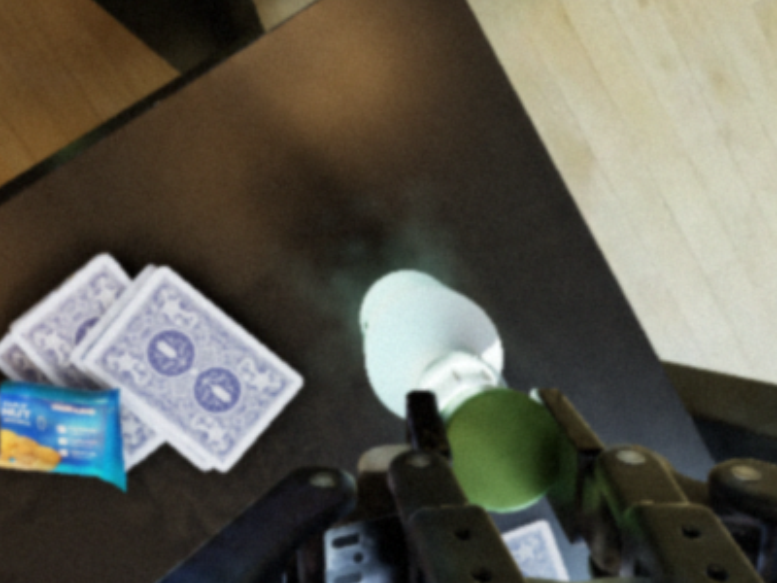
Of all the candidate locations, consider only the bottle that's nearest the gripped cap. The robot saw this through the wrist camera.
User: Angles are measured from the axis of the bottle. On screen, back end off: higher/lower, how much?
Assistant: Higher, 12.7°
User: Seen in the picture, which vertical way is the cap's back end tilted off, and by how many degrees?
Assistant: Up, 12.7°
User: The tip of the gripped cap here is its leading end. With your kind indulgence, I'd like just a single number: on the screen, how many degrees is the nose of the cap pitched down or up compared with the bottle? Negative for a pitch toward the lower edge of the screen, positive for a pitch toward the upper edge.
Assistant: -12.7°
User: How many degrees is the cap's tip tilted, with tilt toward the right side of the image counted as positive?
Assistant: 2.7°
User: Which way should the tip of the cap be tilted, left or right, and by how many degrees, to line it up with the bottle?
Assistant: Left, 2.7 degrees
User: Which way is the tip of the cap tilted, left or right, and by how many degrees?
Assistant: Right, 2.7 degrees
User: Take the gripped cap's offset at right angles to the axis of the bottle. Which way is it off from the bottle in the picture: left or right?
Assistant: Right
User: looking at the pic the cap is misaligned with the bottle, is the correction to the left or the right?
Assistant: to the left
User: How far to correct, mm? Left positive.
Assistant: 2.7 mm
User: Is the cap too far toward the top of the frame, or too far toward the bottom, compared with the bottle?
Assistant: Too far toward the bottom
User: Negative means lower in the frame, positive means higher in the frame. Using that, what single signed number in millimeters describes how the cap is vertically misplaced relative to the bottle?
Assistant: -3.6 mm
